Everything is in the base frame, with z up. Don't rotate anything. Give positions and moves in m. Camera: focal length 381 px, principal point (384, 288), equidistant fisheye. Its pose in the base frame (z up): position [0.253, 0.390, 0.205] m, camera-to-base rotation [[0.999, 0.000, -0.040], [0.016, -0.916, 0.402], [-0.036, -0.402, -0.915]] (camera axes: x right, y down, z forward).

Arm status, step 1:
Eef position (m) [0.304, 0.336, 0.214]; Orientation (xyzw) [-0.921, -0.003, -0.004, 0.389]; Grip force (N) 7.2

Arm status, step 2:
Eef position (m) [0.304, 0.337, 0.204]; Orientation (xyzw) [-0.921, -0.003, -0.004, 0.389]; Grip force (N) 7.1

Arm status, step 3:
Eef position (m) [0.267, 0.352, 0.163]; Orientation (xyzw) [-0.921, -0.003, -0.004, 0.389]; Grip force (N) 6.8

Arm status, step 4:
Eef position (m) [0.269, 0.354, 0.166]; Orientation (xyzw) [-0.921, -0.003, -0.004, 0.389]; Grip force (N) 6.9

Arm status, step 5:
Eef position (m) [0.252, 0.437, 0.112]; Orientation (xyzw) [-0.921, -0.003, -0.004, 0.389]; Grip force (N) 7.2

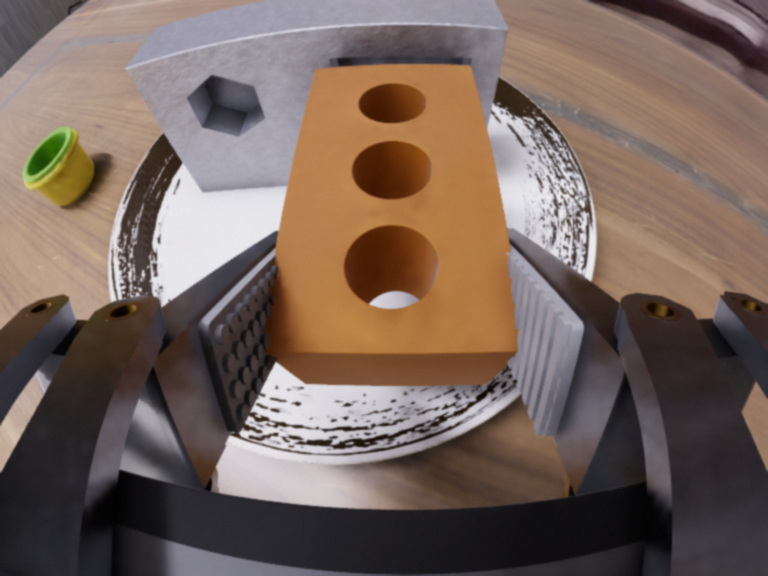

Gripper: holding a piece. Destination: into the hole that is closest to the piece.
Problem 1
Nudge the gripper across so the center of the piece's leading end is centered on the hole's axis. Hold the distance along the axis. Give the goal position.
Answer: [0.255, 0.437, 0.106]
